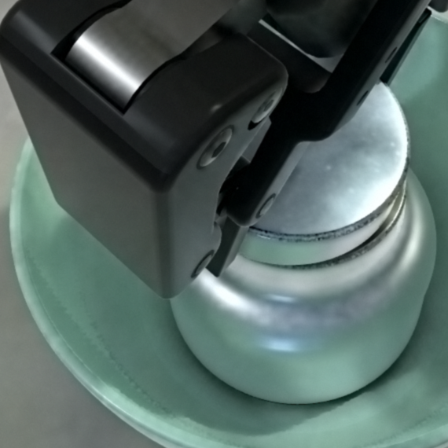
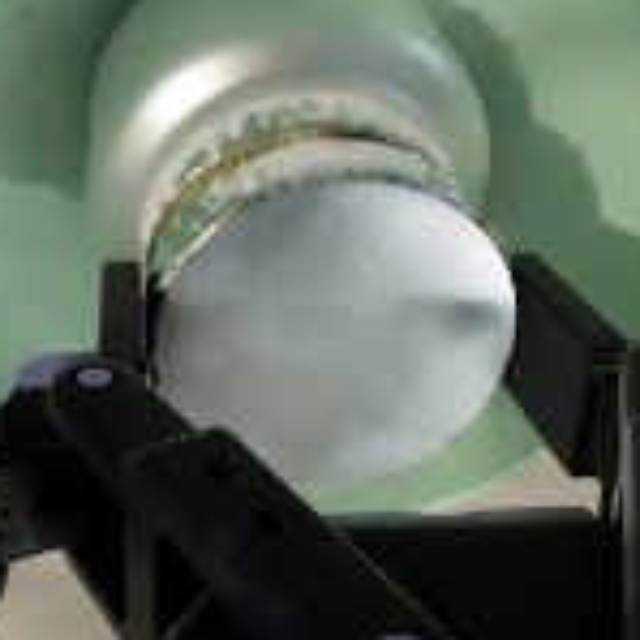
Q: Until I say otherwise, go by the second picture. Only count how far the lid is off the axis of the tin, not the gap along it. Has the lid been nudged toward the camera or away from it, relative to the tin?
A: Away from it

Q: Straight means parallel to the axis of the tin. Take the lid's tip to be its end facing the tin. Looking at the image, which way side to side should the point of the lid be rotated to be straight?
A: Right

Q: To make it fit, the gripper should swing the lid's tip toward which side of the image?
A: Right

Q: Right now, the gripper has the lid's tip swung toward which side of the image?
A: Left

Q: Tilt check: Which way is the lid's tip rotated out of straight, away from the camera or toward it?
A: The tip is rotated 8° away from the camera.

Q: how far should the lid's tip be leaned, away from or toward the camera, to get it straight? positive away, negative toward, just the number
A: -8°
